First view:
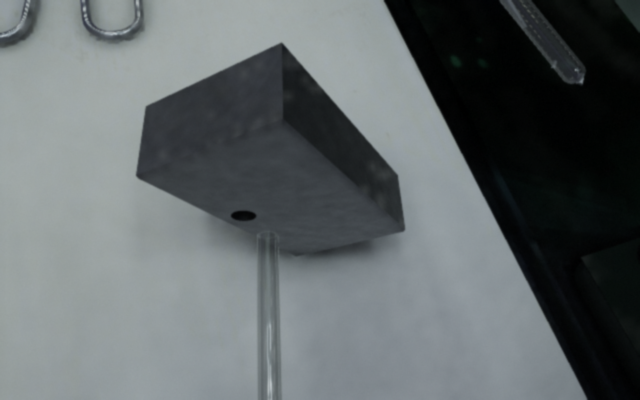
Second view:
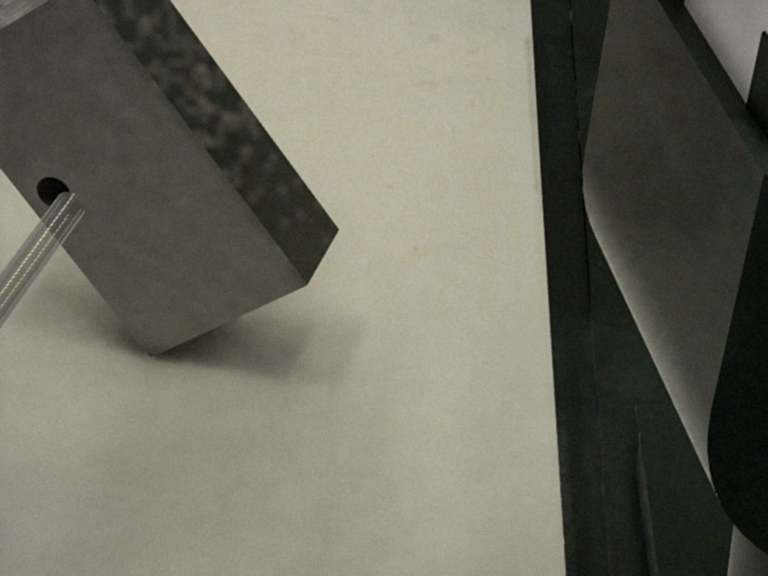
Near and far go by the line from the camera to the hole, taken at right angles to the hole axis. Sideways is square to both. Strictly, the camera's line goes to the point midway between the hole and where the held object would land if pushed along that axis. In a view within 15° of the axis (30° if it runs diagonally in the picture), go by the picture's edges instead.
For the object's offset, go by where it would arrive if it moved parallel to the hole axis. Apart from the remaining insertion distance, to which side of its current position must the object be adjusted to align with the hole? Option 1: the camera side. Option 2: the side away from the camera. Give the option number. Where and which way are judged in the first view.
2
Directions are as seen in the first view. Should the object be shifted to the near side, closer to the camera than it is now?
No
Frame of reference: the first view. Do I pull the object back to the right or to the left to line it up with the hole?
left
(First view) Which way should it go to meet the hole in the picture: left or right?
Left
